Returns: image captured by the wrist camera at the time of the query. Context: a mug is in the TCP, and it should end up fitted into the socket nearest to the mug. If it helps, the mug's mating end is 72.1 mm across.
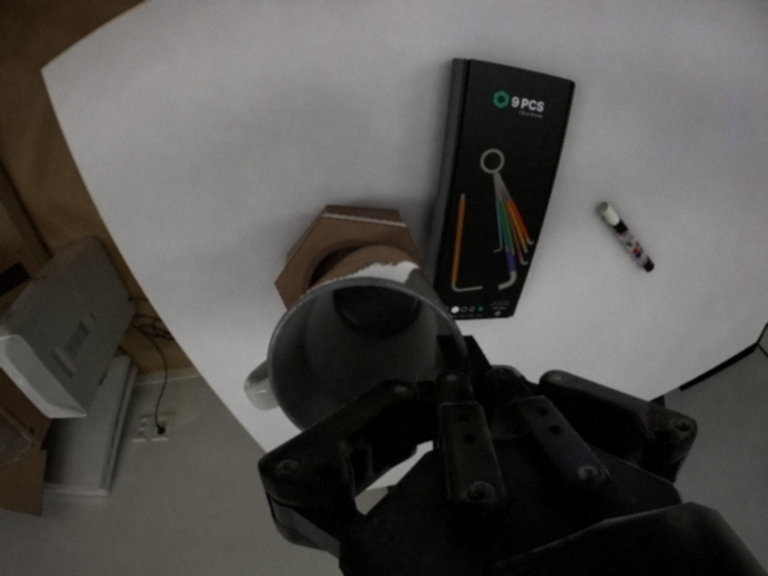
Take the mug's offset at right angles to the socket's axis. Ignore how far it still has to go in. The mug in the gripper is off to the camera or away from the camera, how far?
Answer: To the camera, 5 mm.
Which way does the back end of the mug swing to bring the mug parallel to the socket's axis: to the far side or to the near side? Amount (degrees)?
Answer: 0 degrees
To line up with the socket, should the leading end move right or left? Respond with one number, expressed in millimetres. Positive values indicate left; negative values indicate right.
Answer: 17
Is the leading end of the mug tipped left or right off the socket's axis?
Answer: Right
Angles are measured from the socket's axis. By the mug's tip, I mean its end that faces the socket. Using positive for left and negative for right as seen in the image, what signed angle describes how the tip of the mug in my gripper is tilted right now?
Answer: -4°
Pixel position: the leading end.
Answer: x=378, y=292
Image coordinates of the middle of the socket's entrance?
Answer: x=355, y=293
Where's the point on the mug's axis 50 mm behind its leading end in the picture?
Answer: x=375, y=315
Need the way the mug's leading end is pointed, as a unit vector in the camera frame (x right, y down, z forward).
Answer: [0.02, -0.26, 0.96]
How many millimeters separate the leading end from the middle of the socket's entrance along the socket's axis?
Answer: Hard to tell from this far: probably 2 to 32 mm. A closer look would help.
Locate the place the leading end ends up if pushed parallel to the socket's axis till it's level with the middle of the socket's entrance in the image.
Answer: x=377, y=287
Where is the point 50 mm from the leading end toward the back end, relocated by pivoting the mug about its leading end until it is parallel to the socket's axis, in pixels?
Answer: x=380, y=315
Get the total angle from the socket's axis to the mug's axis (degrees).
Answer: 4 degrees
